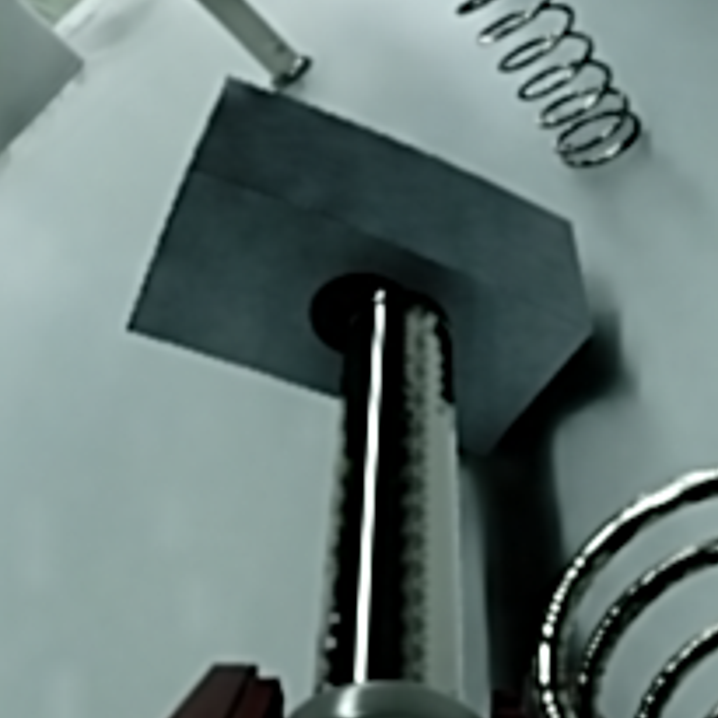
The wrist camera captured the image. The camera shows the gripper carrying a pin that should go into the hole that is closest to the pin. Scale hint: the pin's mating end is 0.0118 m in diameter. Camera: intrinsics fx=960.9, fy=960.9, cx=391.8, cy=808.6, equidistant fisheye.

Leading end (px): [398, 330]
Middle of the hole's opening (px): [362, 316]
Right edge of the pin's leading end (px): [450, 334]
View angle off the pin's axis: 33°
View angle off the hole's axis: 37°
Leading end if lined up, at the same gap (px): [361, 328]
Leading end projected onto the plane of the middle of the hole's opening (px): [399, 317]
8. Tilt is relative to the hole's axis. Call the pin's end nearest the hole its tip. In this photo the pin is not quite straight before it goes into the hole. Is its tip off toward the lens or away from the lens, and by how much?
Away from the lens, 5°
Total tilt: 5°
